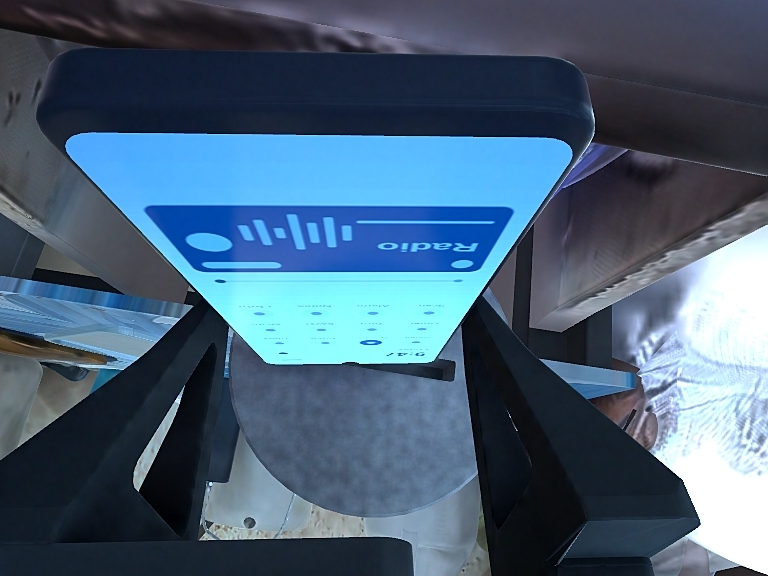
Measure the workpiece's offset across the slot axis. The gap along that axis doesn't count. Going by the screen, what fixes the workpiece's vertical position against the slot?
Bring it higher

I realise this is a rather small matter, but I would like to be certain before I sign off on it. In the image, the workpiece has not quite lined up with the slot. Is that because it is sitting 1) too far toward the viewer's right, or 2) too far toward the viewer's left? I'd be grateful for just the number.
2

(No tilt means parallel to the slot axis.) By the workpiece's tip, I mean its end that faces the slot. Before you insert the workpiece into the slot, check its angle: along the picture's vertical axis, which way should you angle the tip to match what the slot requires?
Up

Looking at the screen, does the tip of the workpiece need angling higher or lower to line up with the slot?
Higher

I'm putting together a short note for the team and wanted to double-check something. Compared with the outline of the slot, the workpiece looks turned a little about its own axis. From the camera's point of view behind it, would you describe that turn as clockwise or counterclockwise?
Counterclockwise

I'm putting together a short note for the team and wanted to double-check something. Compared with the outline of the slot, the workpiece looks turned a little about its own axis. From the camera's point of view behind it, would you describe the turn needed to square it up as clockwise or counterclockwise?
Clockwise

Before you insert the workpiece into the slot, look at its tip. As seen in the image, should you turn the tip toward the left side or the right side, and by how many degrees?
The left side, 4.6 degrees

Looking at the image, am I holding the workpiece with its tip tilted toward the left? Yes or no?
No

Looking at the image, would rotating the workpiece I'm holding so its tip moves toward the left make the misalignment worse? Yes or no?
No
